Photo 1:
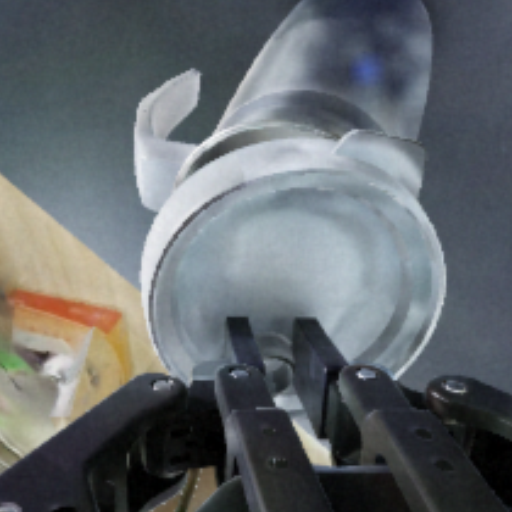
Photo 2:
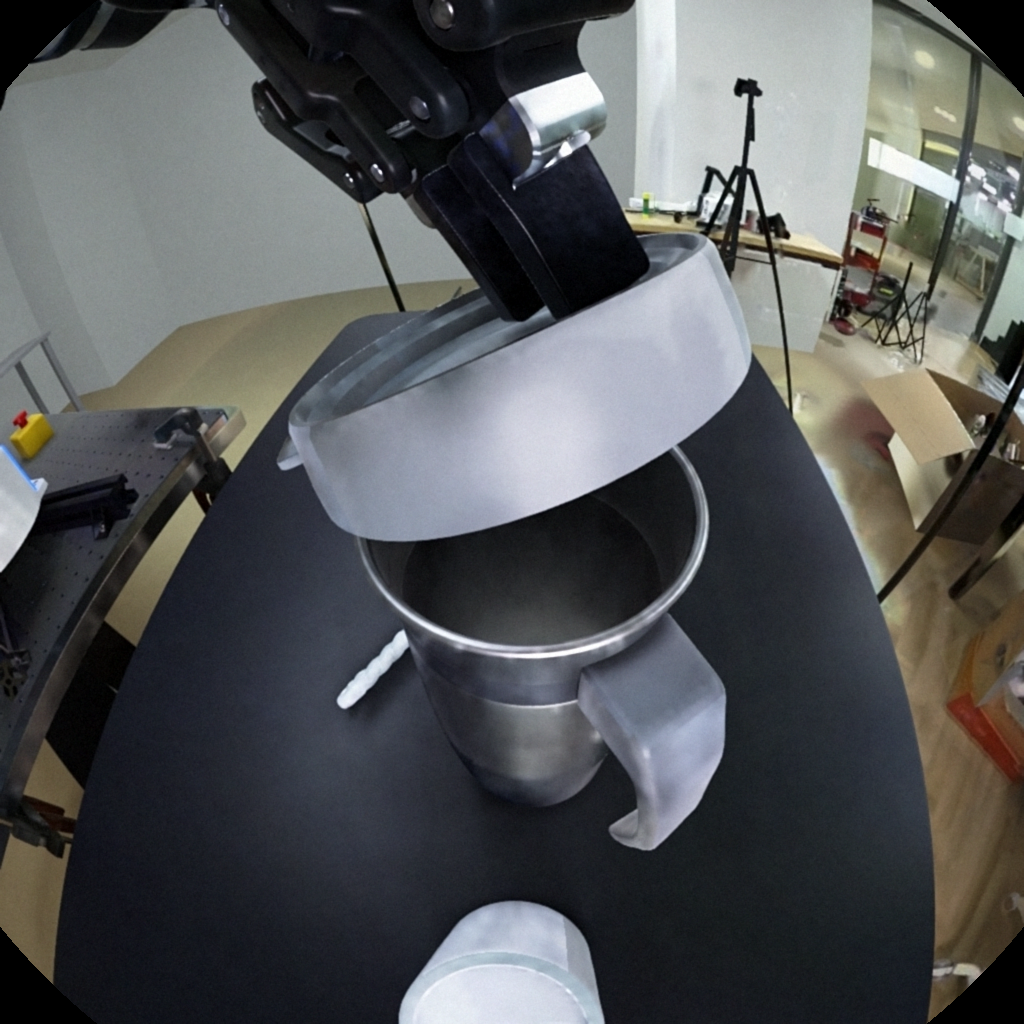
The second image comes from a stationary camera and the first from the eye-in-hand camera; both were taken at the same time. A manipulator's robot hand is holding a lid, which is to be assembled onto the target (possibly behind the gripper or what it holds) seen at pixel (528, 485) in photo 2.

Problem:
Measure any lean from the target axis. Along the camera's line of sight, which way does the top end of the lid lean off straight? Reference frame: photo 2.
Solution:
Away from the camera
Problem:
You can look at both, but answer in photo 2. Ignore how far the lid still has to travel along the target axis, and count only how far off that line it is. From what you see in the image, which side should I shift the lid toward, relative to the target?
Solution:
The right
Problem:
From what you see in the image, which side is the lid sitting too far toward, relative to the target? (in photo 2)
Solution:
The left
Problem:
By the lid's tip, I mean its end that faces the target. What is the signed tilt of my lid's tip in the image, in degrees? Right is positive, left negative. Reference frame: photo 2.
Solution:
20°
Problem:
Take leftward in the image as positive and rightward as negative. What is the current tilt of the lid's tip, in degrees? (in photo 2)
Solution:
-20°
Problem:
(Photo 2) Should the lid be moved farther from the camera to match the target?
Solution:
No
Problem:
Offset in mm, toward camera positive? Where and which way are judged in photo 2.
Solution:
-7.8 mm
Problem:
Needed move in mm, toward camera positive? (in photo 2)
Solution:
7.8 mm
